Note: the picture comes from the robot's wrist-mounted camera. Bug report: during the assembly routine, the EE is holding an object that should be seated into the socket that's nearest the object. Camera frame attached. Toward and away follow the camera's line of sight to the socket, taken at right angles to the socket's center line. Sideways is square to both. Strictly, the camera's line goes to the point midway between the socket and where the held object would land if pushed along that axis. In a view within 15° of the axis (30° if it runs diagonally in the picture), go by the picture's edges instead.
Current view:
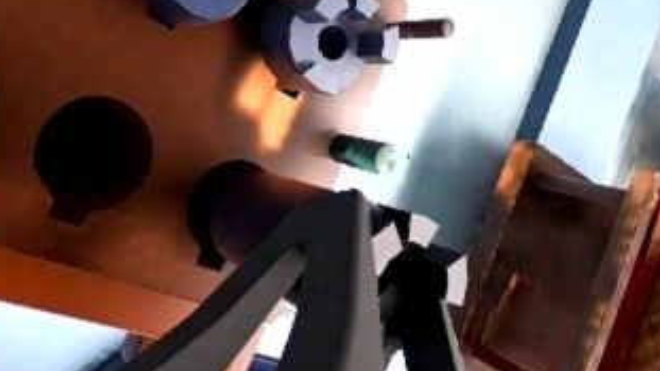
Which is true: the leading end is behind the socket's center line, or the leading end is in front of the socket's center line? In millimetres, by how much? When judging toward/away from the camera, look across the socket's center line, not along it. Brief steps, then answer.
Leading end at (255, 218), socket at (232, 216)
Gap along the axis ≈ 6.6 mm
Pushed straight in, it lands at (245, 213)
Its miss has a component of 9.4 px away from the viewer
Scale that way ≈ 2.96 px/mm
Offset = 9.4 / 2.96 = 3.2 mm
Final answer: 3.2 mm behind
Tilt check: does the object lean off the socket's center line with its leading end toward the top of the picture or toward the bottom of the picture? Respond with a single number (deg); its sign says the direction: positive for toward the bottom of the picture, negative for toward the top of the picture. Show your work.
Leading end at (255, 218)
50 mm back along its center line: (368, 270)
If it were straight, that would be at (365, 281)
The difference has a component of 10.2 px toward the top of the picture
At about 4.94 px/mm, that's 10.2 / 4.94 = 2.1 mm
Its rear end leans asin(2.1 / 50) = 2° that way, so its leading end points toward the bottom of the picture
Final answer: 2
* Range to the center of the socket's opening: 16.0 cm
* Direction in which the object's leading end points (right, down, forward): [-0.50, -0.08, 0.86]
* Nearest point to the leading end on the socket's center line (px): (242, 222)
